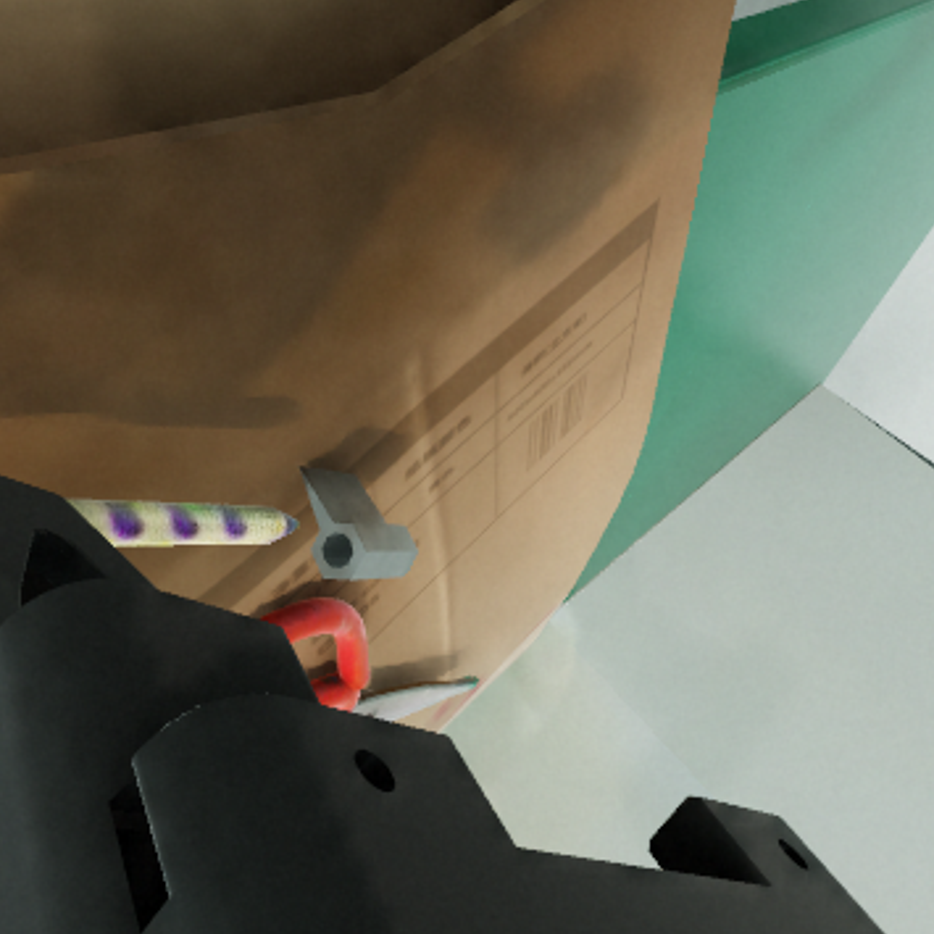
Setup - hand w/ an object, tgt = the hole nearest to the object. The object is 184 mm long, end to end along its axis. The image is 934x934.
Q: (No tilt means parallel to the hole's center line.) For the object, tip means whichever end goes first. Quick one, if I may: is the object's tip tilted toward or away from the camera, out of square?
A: Toward
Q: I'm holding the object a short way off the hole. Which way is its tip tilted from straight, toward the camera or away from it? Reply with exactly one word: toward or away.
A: toward
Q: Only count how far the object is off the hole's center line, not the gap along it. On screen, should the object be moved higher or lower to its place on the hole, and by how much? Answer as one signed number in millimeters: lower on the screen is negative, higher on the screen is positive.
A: -5.2 mm
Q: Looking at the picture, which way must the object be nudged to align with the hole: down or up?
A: Down
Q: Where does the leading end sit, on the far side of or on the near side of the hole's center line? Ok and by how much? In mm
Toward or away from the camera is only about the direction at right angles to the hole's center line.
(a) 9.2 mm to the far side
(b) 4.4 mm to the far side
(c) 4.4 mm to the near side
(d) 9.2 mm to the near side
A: c
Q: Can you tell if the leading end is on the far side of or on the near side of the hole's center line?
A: near side
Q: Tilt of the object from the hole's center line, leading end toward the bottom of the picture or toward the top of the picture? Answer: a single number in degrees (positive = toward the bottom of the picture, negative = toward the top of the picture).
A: -1
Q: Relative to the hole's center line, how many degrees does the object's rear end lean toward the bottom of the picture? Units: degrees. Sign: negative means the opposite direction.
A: 1
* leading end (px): (296, 525)
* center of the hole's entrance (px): (337, 550)
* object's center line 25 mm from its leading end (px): (226, 524)
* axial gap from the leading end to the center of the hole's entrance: 28.3 mm
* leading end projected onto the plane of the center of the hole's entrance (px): (354, 527)
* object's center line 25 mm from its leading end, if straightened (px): (232, 522)
